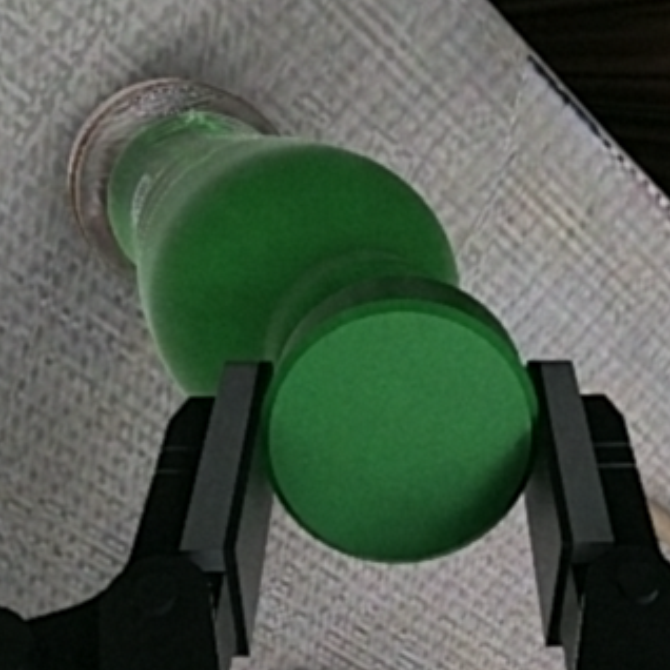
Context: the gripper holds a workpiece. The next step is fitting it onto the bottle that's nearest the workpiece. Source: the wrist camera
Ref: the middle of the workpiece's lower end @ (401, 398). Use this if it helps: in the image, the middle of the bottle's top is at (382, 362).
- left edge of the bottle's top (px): (282, 375)
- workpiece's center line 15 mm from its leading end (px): (401, 432)
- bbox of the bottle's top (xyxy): [283, 265, 472, 456]
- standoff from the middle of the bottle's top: 10 mm
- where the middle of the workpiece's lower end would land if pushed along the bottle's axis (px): (381, 379)
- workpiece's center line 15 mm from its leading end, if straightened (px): (434, 430)

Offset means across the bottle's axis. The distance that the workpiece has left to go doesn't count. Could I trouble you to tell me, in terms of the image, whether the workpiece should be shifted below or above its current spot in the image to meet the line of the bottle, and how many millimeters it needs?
Above, 3 mm

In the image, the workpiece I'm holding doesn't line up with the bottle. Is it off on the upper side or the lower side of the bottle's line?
lower

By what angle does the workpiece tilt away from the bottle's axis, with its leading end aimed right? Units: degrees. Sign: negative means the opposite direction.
18
